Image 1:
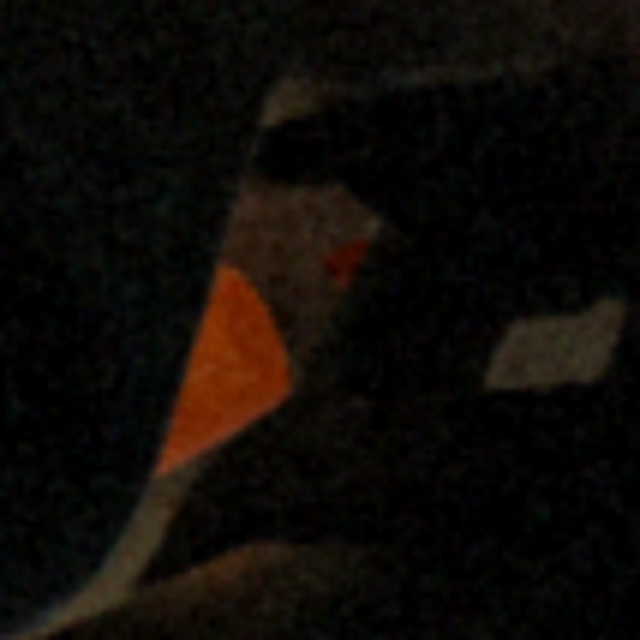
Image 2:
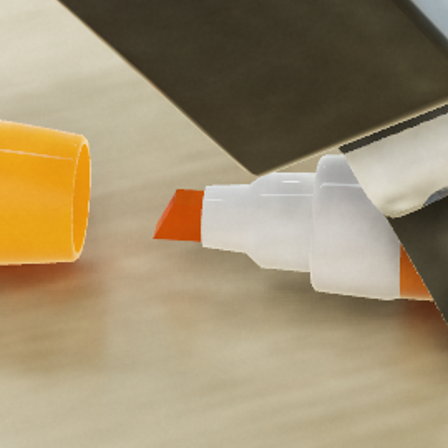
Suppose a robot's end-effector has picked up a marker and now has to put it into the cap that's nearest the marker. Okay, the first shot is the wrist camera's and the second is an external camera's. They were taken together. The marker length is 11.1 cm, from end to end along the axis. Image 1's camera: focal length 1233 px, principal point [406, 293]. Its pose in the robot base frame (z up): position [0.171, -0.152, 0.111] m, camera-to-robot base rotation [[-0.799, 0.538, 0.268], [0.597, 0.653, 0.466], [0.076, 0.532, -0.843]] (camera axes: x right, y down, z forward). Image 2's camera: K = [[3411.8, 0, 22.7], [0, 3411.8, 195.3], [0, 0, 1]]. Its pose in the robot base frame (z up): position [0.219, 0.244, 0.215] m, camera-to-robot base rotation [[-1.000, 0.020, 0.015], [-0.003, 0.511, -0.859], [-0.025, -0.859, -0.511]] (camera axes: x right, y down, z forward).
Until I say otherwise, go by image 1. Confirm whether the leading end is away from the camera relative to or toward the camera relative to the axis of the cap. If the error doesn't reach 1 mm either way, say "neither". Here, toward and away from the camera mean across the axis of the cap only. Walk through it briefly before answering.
Image 1: leading end at [327, 278], cap at [253, 331]
Image 2: leading end at [154, 220], cap at [80, 198]
Let g be the gap along the axis, d the offset away from image 1's camera, and s the offset downward in image 1
s ≈ -1.6 mm
In image 1 it looks 8.9 mm out along the axis: 0.95 g + 0.31 d = 8.9
In image 2 it looks 2.0 mm across the axis (down is positive): 1.0 d + 0.04 s = 2.0
Solving: g = 8.7 mm, d = 2.1 mm
Final answer: away
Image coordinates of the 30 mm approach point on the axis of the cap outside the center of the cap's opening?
[528, 202]
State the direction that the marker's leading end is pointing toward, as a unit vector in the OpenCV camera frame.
[-0.89, 0.42, 0.19]
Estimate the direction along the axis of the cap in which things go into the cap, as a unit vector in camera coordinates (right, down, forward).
[-0.89, 0.42, 0.18]
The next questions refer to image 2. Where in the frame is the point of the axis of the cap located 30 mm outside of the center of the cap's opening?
[335, 215]
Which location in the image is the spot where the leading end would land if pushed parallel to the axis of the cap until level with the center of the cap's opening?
[81, 215]
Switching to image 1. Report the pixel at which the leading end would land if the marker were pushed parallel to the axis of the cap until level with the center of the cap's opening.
[251, 314]
